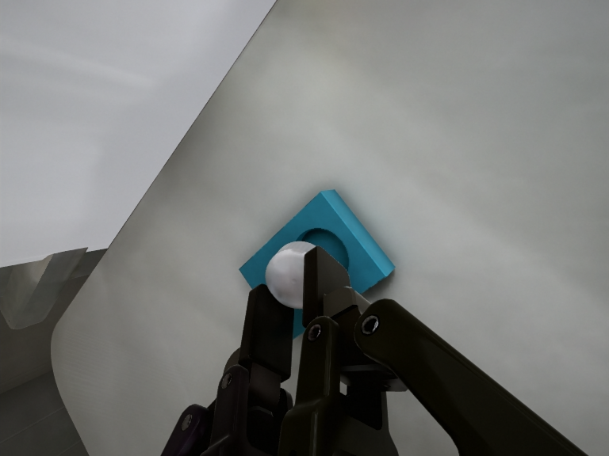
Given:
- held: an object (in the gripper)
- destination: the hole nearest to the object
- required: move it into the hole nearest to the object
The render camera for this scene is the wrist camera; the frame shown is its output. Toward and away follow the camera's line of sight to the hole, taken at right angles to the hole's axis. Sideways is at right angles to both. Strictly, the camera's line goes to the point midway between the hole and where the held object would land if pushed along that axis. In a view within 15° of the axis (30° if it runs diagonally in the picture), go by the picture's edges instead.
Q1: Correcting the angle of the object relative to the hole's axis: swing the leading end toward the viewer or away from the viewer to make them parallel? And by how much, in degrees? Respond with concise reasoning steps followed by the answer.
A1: Leading end at (302, 269)
10 mm back along its center line: (295, 279)
If it were straight, that would be at (291, 275)
The difference has a component of 2.1 px toward the viewer
At about 1.89 px/mm, that's 2.1 / 1.89 = 1.1 mm
Its back end leans asin(1.1 / 10) = 6° that way, so its leading end points away from the viewer
Final answer: toward, 6 degrees
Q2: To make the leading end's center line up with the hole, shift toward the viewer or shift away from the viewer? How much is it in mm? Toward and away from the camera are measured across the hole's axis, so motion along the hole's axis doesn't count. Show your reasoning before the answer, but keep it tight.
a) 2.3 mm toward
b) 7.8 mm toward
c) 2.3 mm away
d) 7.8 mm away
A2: Leading end at (302, 269), hole at (319, 259)
Gap along the axis ≈ 22.8 mm
Pushed straight in, it lands at (323, 258)
Its miss has a component of 3.8 px toward the viewer
Scale that way ≈ 1.66 px/mm
Offset = 3.8 / 1.66 = 2.3 mm
Final answer: c
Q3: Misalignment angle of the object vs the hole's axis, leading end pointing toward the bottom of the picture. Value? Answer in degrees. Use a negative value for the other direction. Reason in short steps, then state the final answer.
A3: Leading end at (302, 269)
10 mm back along its center line: (295, 279)
If it were straight, that would be at (291, 275)
The difference has a component of 4.9 px toward the bottom of the picture
At about 2.32 px/mm, that's 4.9 / 2.32 = 2.1 mm
Its back end leans asin(2.1 / 10) = 12° that way, so its leading end points toward the top of the picture
Final answer: -12
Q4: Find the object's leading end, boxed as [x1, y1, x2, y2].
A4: [274, 241, 331, 297]
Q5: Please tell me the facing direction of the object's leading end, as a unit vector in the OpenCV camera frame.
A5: [0.28, -0.28, 0.92]
